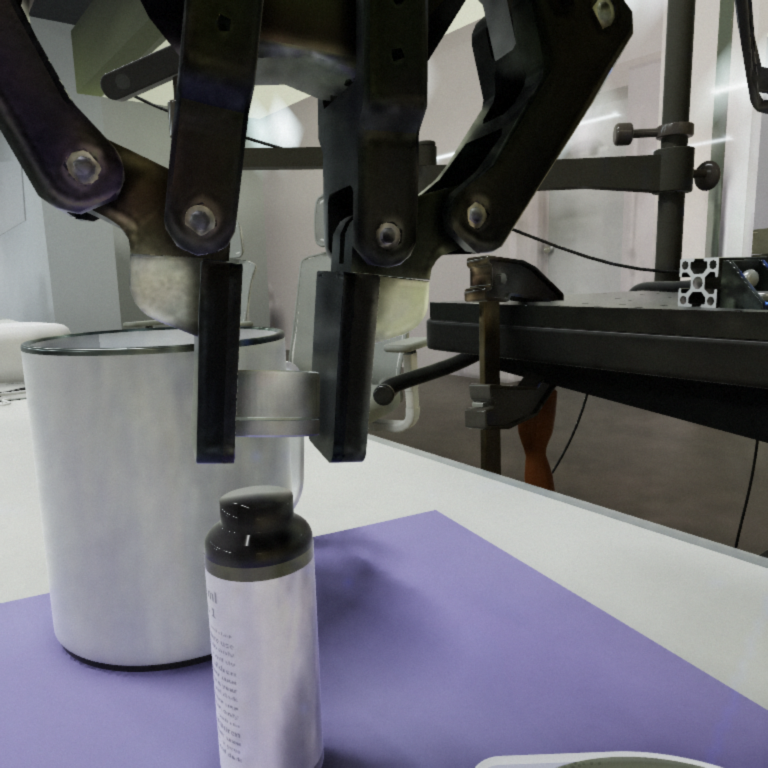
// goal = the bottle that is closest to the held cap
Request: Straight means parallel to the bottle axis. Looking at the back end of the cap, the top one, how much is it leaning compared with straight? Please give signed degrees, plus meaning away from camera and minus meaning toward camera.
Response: +10°
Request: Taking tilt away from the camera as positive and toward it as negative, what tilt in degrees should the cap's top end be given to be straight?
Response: -10°
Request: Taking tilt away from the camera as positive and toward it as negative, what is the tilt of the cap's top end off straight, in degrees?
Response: +10°
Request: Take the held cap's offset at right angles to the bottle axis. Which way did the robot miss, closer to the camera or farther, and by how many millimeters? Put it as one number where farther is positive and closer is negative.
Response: -2.2 mm
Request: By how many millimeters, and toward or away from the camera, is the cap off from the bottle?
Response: 2.2 mm toward the camera.
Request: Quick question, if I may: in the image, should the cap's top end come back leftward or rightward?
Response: It should come back 4° leftward.
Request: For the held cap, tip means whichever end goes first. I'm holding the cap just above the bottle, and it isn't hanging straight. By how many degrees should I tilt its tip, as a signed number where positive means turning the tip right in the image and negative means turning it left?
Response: 4°
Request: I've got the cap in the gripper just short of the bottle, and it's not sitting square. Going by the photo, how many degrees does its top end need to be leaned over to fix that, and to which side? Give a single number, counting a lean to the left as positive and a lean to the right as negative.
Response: 4°
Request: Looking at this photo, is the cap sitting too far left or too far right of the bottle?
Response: It's sitting too far right.
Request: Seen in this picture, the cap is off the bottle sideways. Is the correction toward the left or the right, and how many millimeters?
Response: Toward the left, 4.1 mm
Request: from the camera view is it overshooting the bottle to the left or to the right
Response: to the right
